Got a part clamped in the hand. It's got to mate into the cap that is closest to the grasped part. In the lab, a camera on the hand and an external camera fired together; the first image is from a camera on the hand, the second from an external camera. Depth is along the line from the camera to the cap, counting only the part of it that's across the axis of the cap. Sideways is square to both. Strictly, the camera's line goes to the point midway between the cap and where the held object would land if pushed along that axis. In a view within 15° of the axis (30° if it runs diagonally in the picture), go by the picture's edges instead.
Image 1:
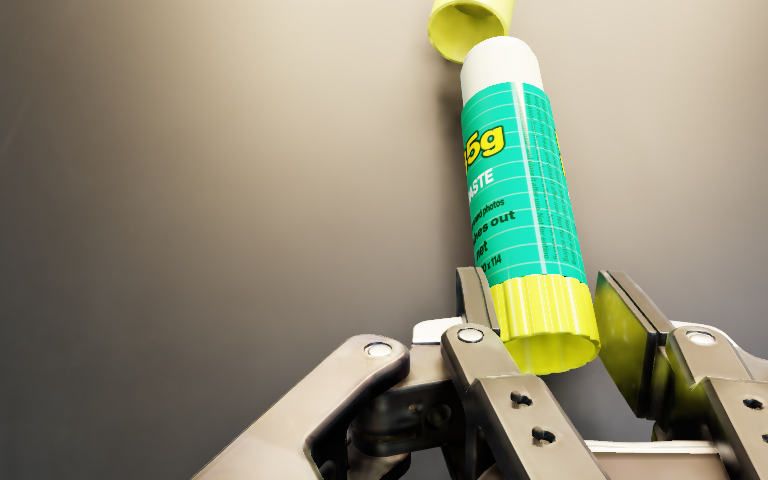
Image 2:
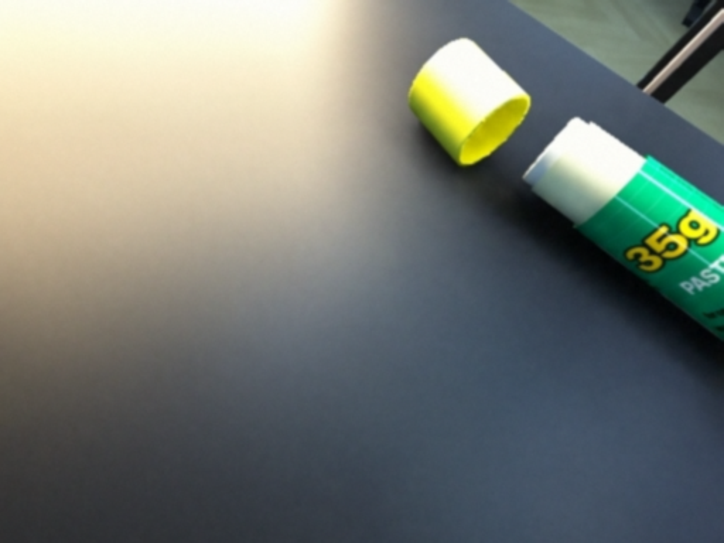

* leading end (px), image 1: (497, 63)
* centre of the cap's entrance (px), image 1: (466, 34)
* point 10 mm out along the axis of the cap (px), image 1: (462, 52)
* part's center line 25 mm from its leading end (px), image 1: (505, 115)
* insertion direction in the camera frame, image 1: [0.24, -0.83, 0.50]
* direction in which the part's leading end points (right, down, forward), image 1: [-0.01, -0.84, 0.54]
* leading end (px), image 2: (547, 148)
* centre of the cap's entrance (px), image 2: (493, 133)
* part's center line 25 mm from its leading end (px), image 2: (609, 193)
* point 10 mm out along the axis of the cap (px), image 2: (512, 153)
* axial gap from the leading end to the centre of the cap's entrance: 14.4 mm
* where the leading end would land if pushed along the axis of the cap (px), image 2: (519, 120)
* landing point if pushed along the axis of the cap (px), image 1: (503, 36)

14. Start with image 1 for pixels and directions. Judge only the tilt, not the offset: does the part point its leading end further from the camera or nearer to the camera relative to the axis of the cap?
further

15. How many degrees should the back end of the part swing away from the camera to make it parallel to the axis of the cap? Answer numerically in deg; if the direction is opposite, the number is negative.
2

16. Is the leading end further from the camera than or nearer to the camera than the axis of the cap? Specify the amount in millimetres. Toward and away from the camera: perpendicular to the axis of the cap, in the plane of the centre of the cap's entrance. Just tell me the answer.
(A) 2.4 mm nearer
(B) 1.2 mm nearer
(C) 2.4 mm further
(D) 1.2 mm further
A

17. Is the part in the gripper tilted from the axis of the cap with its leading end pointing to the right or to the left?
left

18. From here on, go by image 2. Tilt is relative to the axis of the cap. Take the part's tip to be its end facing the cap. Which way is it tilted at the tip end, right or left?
left

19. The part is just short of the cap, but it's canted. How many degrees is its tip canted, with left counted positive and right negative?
+8°
